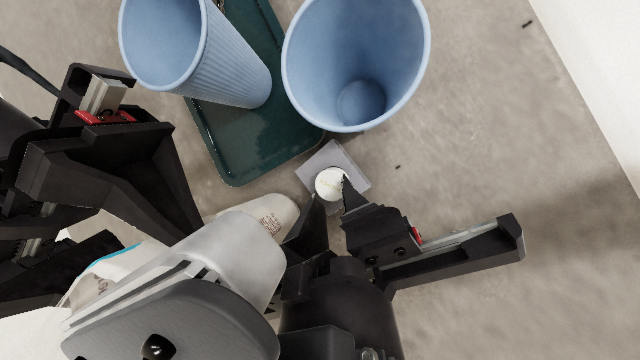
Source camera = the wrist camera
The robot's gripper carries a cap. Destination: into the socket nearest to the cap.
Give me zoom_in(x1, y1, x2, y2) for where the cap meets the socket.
zoom_in(290, 140, 390, 240)
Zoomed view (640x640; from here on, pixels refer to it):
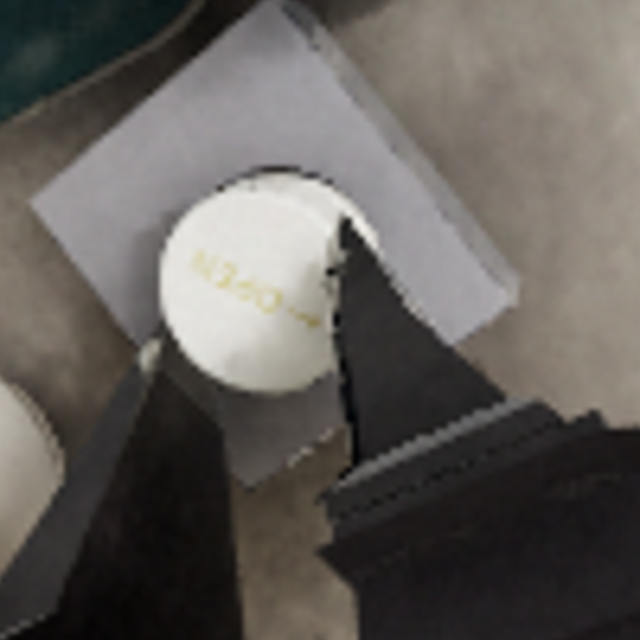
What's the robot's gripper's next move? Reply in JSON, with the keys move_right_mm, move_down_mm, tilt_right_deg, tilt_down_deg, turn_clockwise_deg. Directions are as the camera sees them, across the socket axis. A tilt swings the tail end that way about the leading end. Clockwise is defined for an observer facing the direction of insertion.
{"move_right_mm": -3.2, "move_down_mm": 0.3, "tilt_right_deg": 5, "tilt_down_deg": -5, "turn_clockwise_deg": 0}
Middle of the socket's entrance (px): (278, 264)
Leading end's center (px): (285, 271)
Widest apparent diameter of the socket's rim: 197 px
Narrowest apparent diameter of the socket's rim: 190 px
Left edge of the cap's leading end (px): (192, 266)
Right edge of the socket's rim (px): (376, 268)
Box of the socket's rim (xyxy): [184, 166, 376, 361]
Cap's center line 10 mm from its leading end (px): (265, 286)
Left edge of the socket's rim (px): (183, 261)
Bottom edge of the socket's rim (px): (277, 361)
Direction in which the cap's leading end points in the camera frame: [0.35, -0.20, 0.91]
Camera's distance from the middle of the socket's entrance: 19.8 cm
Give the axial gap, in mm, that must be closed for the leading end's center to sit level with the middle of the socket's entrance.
Unclear from nearly end-on: roughly 0 to 14 mm. A look from the side would help.
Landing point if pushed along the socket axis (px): (298, 263)
